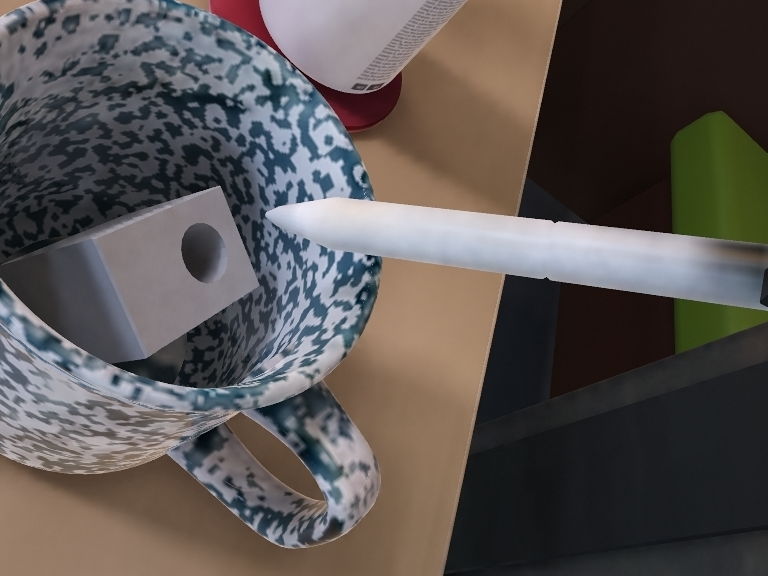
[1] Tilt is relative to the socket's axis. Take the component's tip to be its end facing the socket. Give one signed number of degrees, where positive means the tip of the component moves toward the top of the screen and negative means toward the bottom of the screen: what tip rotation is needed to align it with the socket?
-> -18
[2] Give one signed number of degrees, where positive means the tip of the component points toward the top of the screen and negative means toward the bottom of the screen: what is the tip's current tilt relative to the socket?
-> 18
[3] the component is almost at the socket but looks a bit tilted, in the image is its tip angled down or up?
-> its tip is angled up.
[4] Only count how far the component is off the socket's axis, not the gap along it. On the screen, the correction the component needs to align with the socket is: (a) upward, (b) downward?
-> (b) downward
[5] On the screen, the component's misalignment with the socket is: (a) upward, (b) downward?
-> (a) upward
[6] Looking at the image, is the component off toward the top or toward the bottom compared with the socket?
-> It's off toward the top of the image.
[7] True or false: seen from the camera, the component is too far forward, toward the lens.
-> True
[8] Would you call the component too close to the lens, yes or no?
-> Yes
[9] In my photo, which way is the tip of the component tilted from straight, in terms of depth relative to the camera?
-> Toward the camera
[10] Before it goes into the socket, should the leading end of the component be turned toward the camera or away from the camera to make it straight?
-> away
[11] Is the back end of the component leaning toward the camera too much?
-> No
